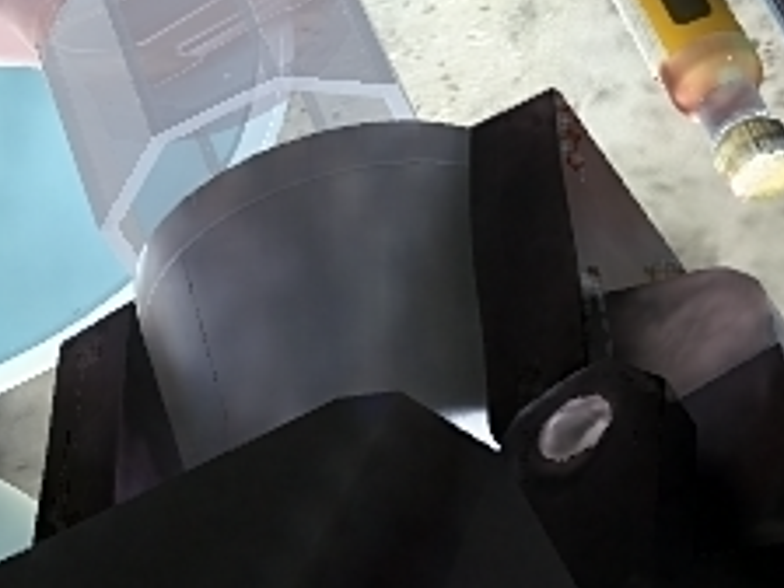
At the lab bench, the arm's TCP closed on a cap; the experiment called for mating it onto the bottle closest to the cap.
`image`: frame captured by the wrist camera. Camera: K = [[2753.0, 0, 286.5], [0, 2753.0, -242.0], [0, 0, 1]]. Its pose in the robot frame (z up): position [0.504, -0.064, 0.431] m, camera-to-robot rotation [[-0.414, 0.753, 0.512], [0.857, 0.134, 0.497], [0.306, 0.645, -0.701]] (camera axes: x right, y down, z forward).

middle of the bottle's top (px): (269, 194)
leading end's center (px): (340, 247)
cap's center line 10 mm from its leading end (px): (370, 357)
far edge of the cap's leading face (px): (380, 347)
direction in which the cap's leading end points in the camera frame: [-0.22, -0.71, 0.67]
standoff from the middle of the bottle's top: 4.7 mm
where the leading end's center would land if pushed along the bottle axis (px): (321, 201)
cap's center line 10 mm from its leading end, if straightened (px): (382, 349)
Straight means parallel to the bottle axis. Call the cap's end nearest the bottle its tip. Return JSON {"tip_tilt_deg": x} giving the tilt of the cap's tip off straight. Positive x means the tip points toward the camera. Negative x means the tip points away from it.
{"tip_tilt_deg": 3}
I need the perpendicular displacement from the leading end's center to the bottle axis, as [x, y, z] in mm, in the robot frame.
[-0.4, -4.9, 0.0]
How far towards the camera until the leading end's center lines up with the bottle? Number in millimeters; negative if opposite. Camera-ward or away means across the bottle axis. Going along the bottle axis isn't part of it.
3.4
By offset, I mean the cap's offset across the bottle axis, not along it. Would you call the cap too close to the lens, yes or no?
No
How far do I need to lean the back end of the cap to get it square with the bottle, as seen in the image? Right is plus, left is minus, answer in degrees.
6°
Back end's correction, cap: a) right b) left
a
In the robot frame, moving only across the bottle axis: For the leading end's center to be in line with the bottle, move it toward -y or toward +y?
-y
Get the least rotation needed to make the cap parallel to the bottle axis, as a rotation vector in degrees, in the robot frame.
[-3, -6, 0]
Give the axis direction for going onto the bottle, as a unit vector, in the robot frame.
[0.00, 0.00, -1.00]
